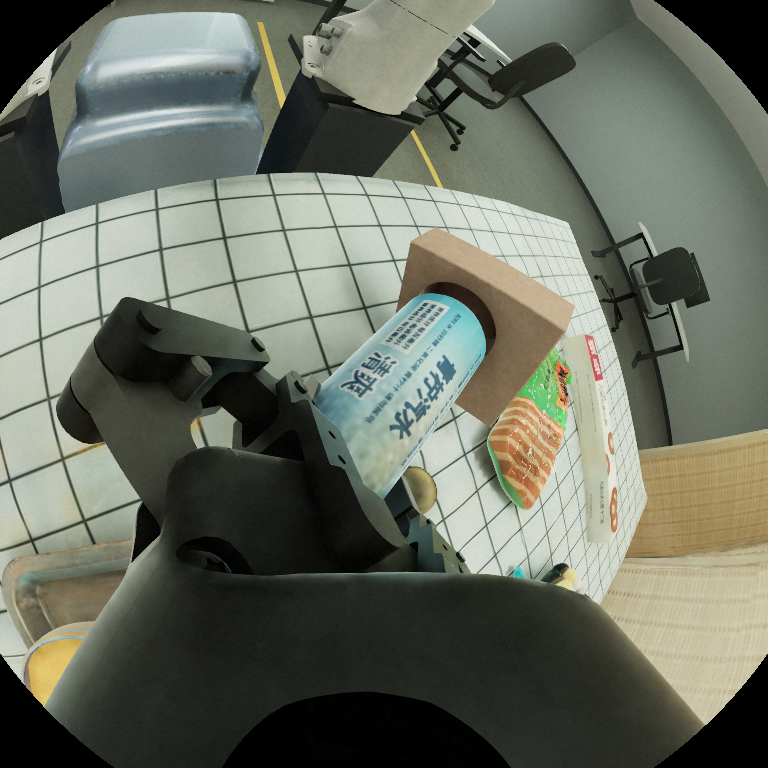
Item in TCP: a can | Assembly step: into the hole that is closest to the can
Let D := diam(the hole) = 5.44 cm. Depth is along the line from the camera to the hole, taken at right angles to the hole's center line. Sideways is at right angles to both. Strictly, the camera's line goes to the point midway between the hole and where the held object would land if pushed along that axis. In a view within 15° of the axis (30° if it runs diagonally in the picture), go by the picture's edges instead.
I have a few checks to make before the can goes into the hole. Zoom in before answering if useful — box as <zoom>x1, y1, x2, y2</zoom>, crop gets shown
<zoom>320, 230, 540, 450</zoom>
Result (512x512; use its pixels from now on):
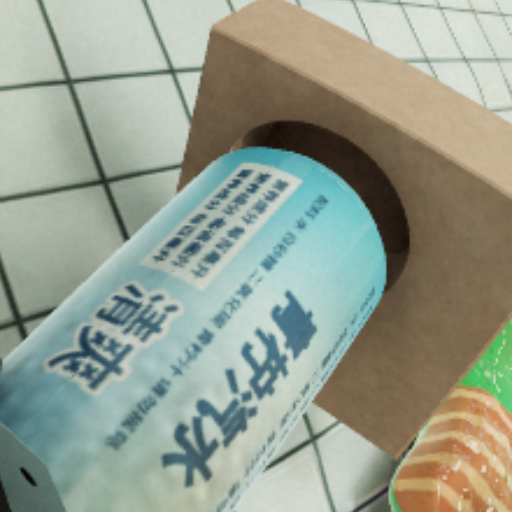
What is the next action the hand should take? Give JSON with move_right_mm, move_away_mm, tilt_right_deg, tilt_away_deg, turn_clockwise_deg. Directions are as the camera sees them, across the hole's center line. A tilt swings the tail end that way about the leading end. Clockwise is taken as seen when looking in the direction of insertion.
{"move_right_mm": 0.3, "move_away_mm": 0.6, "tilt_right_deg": -2, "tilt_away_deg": -2, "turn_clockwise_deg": 0}
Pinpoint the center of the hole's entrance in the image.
(310, 218)
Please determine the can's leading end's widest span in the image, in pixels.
193 px
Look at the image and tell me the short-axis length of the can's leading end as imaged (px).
133 px
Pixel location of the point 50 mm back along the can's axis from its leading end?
(183, 362)
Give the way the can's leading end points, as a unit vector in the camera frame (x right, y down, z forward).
[0.59, -0.65, 0.49]
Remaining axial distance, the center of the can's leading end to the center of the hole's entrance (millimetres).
7.9 mm
